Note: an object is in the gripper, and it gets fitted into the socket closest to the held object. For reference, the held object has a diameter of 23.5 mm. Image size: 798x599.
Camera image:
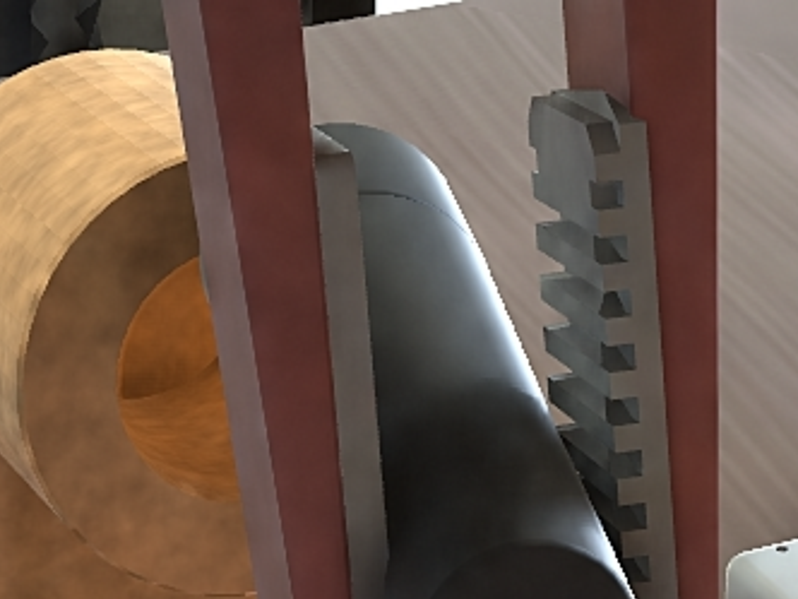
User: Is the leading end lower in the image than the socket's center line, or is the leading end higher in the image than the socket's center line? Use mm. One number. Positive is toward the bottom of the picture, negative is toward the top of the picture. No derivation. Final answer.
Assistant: -13.6
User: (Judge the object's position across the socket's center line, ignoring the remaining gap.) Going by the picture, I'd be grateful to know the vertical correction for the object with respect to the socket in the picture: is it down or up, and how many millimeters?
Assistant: Down, 13.6 mm
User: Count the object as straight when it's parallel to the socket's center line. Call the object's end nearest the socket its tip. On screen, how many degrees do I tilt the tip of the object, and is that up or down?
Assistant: 7°, down
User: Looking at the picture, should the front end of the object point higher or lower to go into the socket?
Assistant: lower
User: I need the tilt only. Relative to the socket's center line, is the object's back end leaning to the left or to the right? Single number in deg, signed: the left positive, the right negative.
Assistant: 8
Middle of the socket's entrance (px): (244, 374)
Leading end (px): (329, 246)
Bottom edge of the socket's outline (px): (244, 502)
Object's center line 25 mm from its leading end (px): (380, 349)
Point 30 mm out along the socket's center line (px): (346, 459)
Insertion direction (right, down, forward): [-0.28, -0.31, 0.91]
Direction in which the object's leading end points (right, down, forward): [-0.15, -0.43, 0.89]
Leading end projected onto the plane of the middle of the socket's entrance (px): (298, 224)
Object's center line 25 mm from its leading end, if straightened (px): (420, 310)
